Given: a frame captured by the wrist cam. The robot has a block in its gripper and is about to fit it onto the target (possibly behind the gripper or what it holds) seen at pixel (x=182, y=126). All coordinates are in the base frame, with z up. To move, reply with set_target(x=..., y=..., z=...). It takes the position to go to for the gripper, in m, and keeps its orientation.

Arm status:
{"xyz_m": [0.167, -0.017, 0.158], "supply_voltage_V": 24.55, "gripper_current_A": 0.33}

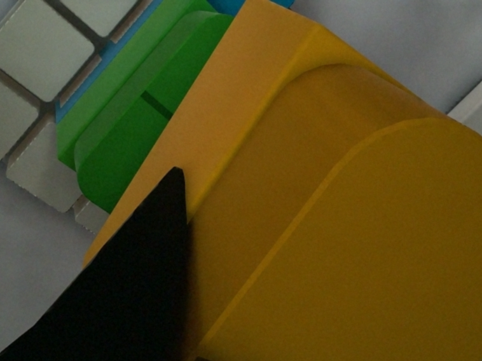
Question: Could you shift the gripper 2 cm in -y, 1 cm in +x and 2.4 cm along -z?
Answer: set_target(x=0.177, y=-0.037, z=0.134)
